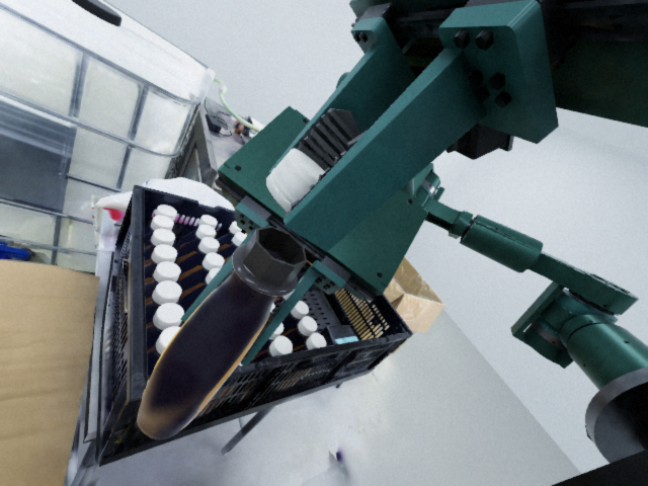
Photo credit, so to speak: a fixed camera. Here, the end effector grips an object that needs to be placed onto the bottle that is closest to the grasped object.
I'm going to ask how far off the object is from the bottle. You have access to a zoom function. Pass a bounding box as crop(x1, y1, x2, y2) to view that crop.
crop(200, 180, 350, 330)
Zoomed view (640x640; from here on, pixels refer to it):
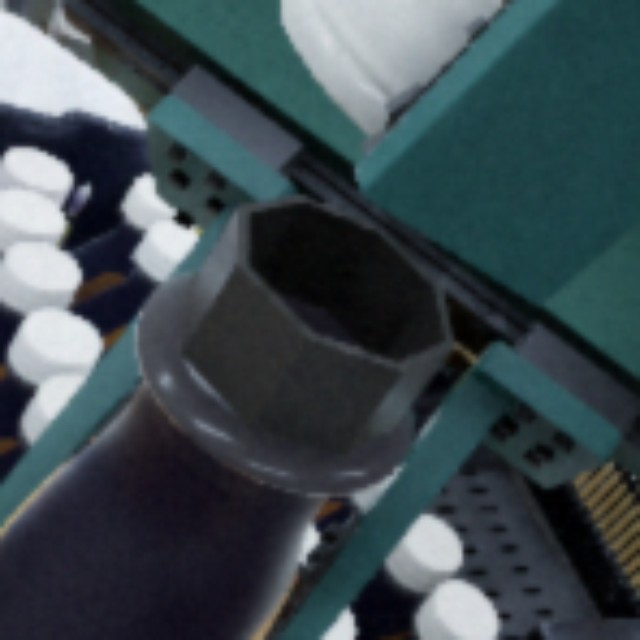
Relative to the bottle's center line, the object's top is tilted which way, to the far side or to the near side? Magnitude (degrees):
Far side, 4°
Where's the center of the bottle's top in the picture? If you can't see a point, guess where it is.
[349, 277]
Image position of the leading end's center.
[412, 106]
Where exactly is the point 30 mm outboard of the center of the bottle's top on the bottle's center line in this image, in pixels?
[481, 84]
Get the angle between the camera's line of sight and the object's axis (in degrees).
74°
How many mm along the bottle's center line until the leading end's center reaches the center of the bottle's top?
24.0 mm
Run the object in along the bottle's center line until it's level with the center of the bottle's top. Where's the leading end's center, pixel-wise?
[310, 262]
